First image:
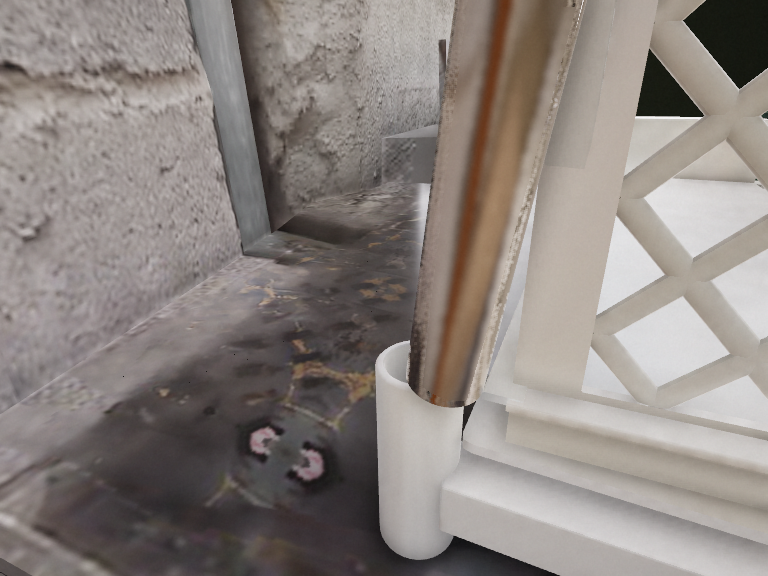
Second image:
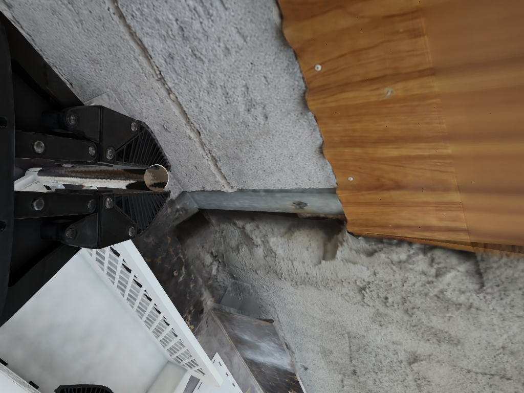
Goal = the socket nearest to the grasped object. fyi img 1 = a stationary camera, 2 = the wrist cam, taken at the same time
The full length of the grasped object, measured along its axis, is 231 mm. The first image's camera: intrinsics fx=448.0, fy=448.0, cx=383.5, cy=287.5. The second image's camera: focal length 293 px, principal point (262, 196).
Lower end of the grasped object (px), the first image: (444, 377)
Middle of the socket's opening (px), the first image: (420, 362)
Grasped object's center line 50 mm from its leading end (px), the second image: (60, 175)
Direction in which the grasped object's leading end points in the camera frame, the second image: [-0.75, -0.06, 0.65]
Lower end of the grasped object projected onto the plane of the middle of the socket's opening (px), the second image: (44, 174)
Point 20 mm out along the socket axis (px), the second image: (65, 177)

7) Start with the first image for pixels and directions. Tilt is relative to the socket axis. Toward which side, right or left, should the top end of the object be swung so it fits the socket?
left
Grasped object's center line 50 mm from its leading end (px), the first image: (496, 116)
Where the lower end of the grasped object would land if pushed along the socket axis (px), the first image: (444, 390)

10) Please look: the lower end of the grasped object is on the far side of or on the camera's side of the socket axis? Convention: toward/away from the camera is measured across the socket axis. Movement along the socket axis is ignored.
Camera's side

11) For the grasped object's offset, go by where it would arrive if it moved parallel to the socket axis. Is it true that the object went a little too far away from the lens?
No
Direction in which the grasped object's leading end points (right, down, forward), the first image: [-0.07, 0.84, 0.54]
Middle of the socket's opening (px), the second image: (56, 177)
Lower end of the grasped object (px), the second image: (46, 174)
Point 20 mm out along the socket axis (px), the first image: (422, 280)

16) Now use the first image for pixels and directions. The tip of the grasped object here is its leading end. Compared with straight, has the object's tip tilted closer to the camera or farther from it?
Farther from the camera.

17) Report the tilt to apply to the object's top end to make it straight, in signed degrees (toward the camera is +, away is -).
-8°
